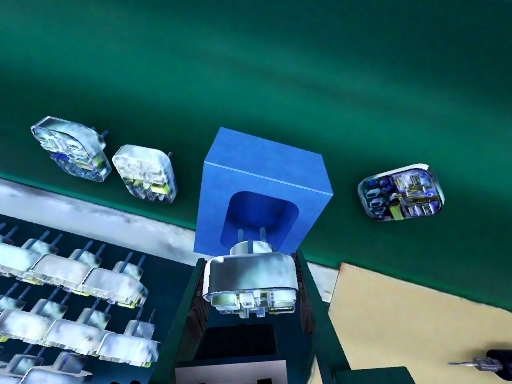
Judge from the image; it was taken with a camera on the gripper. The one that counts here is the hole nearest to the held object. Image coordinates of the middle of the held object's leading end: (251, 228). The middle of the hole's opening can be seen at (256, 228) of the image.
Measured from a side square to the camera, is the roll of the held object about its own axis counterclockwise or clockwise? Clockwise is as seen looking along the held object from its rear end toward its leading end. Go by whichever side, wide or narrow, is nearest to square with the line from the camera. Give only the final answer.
Counterclockwise
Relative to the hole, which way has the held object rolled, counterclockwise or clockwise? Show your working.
Across its leading end, its midline runs from (238, 229) to (264, 227)
Matched to the hole, that would run from (238, 227) to (263, 229)
So it's rolled about 19° counterclockwise
Answer: Counterclockwise
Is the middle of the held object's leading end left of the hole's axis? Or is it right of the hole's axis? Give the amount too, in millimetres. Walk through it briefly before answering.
Leading end at (251, 228), hole at (256, 228)
Gap along the axis ≈ 4.3 mm
Pushed straight in, it lands at (251, 224)
Its miss has a component of 4.7 px left
Scale that way ≈ 1.12 px/mm
Offset = 4.7 / 1.12 = 4.2 mm
Answer: 4.2 mm left
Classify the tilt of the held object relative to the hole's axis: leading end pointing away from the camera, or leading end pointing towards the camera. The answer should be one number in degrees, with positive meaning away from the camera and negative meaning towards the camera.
-12
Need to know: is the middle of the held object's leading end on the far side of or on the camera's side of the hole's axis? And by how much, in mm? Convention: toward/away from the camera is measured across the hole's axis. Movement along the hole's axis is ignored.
4.8 mm to the camera's side
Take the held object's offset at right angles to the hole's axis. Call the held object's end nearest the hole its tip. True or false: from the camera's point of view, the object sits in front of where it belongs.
True
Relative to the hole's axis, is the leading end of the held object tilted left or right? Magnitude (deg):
8° left
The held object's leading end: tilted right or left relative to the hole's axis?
Left
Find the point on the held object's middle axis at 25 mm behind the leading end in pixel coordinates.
(252, 256)
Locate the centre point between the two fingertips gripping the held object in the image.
(251, 268)
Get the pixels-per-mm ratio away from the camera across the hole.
0.7
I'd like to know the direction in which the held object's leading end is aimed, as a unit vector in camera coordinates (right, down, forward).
[-0.05, -0.80, 0.60]
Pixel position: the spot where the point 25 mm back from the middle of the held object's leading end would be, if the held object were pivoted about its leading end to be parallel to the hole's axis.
(248, 253)
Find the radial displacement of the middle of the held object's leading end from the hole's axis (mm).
6.3
